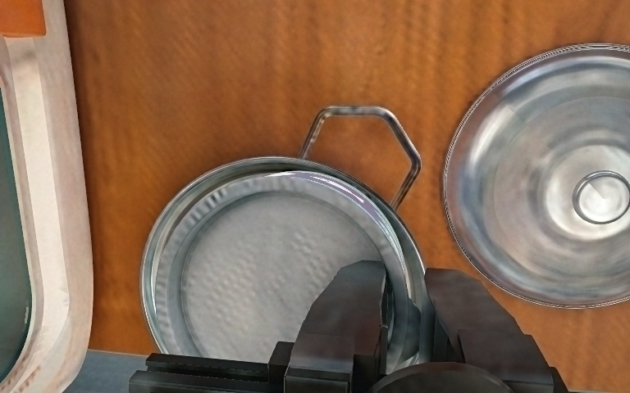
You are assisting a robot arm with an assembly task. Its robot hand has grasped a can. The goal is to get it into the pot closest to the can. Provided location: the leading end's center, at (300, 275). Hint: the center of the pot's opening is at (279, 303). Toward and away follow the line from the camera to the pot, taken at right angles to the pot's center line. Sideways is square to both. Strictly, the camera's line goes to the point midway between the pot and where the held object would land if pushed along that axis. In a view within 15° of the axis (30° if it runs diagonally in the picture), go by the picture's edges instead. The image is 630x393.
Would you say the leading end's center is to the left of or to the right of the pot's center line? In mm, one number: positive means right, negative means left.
2.5

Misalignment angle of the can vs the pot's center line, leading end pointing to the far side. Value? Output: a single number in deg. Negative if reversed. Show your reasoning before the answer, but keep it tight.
If it were straight, the can would be seen about 24° from end-on
It's seen about 19° from end-on
Its rear end leans 24 - 19 = 5° to the near side, so its leading end points to the far side
Final answer: 5

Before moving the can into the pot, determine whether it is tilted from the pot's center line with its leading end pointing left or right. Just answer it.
right

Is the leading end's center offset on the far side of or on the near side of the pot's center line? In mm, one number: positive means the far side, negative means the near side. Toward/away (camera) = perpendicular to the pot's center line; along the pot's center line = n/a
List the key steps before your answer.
Leading end at (300, 275), pot at (279, 303)
Gap along the axis ≈ 12.2 mm
Pushed straight in, it lands at (306, 261)
Its miss has a component of 49.4 px to the near side
Scale that way ≈ 2.71 px/mm
Offset = 49.4 / 2.71 = 18.2 mm
Final answer: -18.2
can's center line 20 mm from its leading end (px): (286, 294)
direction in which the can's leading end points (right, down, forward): [0.16, -0.12, 0.98]
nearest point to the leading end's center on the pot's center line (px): (271, 319)
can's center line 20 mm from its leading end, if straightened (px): (288, 303)
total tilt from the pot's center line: 7 degrees
